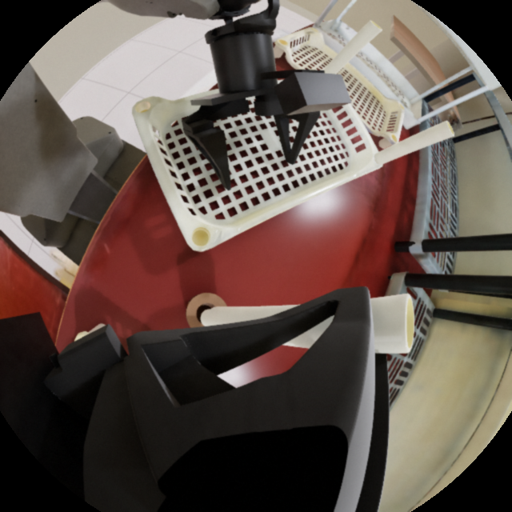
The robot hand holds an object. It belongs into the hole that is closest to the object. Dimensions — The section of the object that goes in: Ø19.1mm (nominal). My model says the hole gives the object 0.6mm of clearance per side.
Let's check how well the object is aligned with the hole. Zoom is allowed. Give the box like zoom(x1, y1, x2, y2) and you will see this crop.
zoom(180, 260, 280, 360)
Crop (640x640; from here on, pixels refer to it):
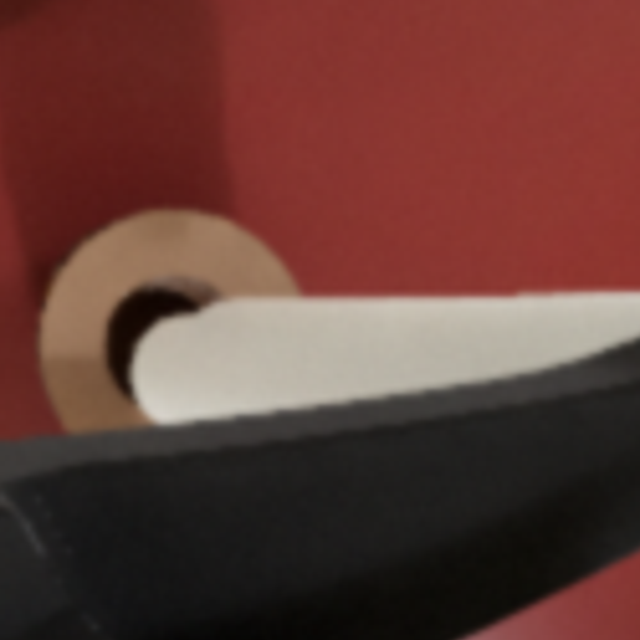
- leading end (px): (184, 372)
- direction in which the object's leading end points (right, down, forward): [-0.63, 0.20, 0.75]

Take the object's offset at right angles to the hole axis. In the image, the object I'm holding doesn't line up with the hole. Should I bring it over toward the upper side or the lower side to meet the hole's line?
upper

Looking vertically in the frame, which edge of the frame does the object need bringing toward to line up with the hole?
The top edge

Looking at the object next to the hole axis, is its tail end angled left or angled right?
right

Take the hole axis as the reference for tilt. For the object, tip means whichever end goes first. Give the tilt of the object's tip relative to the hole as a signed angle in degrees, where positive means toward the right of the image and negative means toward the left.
-20°
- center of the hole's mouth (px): (176, 346)
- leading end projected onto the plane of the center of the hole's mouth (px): (171, 371)
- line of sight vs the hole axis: 6°
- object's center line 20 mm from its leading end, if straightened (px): (202, 374)

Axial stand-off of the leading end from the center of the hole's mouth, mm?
Hard to tell when looking along the axis: about 13 to 33 mm. A side view would help.

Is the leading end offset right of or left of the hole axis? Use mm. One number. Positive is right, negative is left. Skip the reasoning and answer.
-0.7
